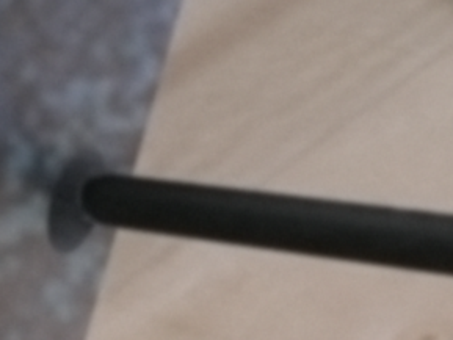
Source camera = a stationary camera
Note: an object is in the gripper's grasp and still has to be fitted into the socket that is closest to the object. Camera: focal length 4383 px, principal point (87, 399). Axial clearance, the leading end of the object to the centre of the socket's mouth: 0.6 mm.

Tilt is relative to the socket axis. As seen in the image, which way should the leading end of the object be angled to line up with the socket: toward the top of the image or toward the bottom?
top
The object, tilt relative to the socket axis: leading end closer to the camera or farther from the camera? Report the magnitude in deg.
0 degrees
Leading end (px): (83, 196)
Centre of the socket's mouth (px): (77, 201)
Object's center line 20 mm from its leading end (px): (285, 222)
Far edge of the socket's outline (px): (101, 208)
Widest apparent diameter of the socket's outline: 112 px
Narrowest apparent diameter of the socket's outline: 50 px
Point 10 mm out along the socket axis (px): (172, 231)
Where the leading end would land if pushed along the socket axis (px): (77, 194)
